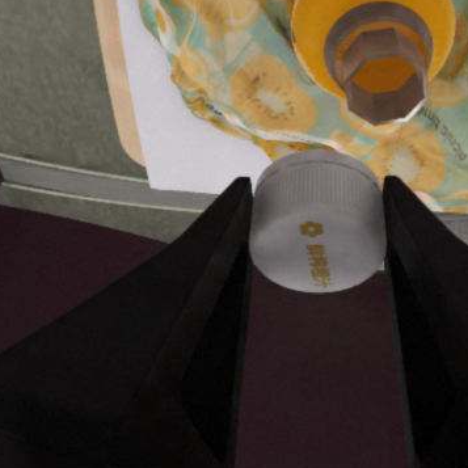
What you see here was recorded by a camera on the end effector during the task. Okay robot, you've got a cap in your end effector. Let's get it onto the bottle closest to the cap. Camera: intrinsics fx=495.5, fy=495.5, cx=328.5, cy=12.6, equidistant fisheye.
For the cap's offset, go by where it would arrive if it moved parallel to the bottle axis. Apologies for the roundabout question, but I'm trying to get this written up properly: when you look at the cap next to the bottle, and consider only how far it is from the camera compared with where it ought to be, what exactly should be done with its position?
Move it closer to the camera
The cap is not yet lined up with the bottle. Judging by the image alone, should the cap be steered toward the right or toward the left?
Toward the right
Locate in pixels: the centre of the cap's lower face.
(318, 197)
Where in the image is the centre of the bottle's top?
(387, 90)
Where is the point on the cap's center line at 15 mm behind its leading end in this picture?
(317, 243)
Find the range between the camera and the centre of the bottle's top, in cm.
14.3 cm
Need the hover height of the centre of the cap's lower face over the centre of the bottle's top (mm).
32.1 mm
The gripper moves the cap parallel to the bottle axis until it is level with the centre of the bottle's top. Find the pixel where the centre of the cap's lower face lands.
(319, 122)
